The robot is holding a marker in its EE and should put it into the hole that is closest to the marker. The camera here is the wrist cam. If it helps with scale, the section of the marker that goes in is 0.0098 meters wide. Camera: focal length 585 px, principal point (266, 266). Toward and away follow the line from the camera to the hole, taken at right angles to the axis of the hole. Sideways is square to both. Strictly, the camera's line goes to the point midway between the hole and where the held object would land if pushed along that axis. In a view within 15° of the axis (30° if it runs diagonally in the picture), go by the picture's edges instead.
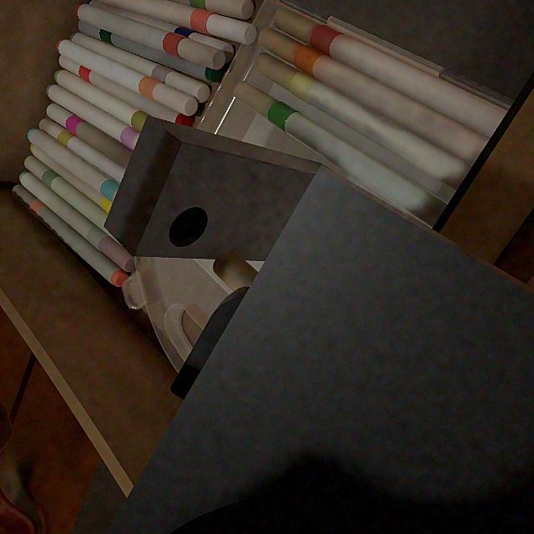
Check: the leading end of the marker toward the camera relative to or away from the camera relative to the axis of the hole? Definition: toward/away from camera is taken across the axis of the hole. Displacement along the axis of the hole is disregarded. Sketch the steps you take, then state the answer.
Leading end at (223, 261), hole at (188, 227)
Gap along the axis ≈ 12.5 mm
Pushed straight in, it lands at (201, 241)
Its miss has a component of 18.9 px away from the camera
Scale that way ≈ 1.94 px/mm
Offset = 18.9 / 1.94 = 9.7 mm
Final answer: away
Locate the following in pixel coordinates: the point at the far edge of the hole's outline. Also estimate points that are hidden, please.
(199, 237)
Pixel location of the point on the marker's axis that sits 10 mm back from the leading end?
(242, 278)
